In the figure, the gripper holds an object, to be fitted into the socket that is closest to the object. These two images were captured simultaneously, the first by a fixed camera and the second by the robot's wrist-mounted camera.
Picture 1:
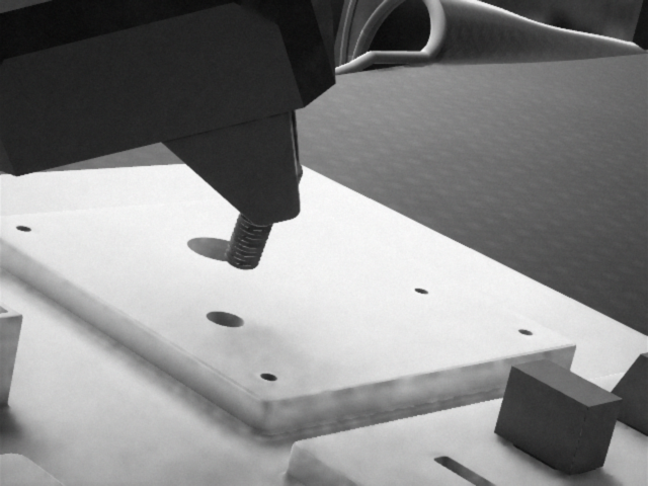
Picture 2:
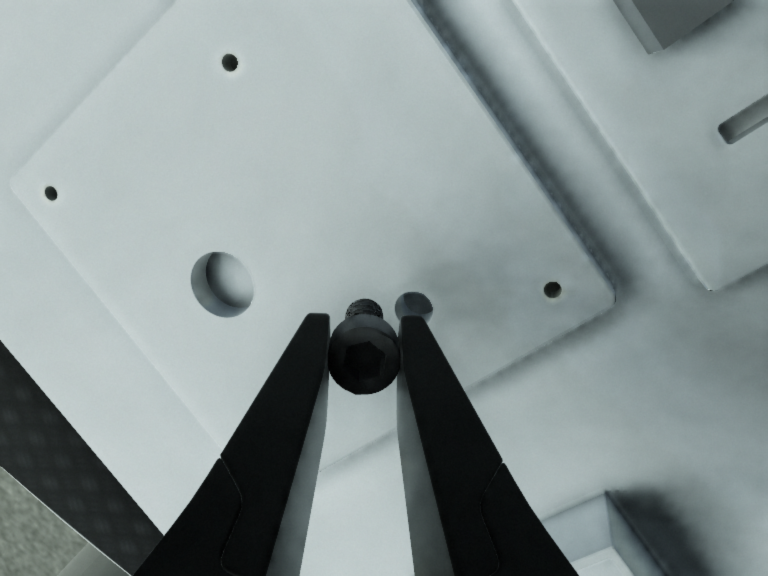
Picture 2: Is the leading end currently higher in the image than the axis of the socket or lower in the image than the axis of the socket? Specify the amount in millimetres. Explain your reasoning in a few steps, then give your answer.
Leading end at x=364, y=316, socket at x=413, y=309
Gap along the axis ≈ 11.8 mm
Pushed straight in, it lands at x=377, y=299
Its miss has a component of 8.0 px toward the top of the picture
Scale that way ≈ 4.0 px/mm
Offset = 8.0 / 4.0 = 2.0 mm
Final answer: 2.0 mm higher
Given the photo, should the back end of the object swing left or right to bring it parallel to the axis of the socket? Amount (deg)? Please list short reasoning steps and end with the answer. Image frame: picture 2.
Leading end at x=364, y=316
20 mm back along its center line: x=364, y=346
If it were straight, that would be at x=336, y=352
The difference has a component of 27.2 px right
At about 5.12 px/mm, that's 27.2 / 5.12 = 5.3 mm
Its back end leans asin(5.3 / 20) = 15° that way, so its leading end points left
Final answer: 15 degrees left
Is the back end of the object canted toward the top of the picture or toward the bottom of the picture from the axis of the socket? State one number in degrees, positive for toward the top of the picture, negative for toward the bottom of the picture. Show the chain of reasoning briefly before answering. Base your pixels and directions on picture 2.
Leading end at x=364, y=316
20 mm back along its center line: x=364, y=346
If it were straight, that would be at x=336, y=352
The difference has a component of 7.1 px toward the top of the picture
At about 4.89 px/mm, that's 7.1 / 4.89 = 1.5 mm
Its back end leans asin(1.5 / 20) = 4° that way, so its leading end points toward the bottom of the picture
Final answer: 4
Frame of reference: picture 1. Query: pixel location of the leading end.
x=241, y=260
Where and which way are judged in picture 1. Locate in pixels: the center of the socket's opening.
x=225, y=318
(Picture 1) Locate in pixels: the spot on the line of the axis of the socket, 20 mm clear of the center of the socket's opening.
x=242, y=238
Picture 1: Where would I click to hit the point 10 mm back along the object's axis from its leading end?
x=253, y=226
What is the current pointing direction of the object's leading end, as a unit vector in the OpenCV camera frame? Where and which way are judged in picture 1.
[-0.31, 0.79, 0.53]
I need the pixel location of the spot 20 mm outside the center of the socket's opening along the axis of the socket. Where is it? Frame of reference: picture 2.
x=395, y=342
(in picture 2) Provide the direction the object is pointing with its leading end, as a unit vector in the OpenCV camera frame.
[-0.03, -0.24, 0.97]
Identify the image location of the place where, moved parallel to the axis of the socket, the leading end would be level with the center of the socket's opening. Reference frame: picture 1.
x=231, y=306
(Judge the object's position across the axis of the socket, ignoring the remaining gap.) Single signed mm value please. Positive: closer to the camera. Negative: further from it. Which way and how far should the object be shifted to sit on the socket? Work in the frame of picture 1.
9.0
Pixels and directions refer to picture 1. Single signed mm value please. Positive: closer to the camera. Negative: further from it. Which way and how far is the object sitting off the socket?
-9.0
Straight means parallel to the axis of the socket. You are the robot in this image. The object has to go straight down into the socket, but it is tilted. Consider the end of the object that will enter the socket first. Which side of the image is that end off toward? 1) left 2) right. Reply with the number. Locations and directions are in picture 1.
1
